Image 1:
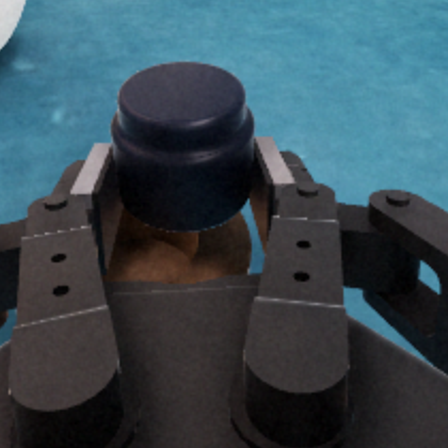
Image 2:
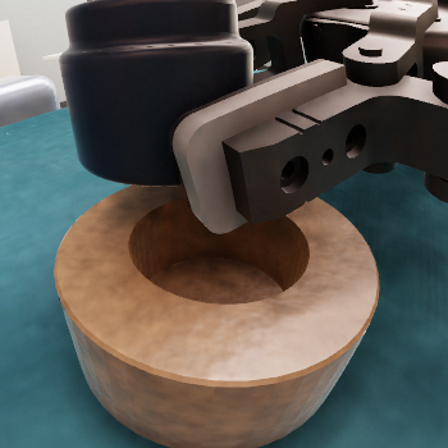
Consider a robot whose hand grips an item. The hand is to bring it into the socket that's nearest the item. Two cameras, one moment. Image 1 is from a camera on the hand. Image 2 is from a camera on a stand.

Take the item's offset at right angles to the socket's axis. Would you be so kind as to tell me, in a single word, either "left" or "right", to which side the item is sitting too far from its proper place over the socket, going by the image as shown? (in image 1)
right
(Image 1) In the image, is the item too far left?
No
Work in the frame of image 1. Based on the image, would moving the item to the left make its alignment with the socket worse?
No
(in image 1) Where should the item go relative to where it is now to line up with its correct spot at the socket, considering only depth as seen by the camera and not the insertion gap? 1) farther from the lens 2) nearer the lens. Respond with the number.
2
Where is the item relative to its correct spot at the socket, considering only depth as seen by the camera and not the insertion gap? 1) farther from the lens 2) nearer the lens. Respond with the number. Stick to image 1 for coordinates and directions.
1
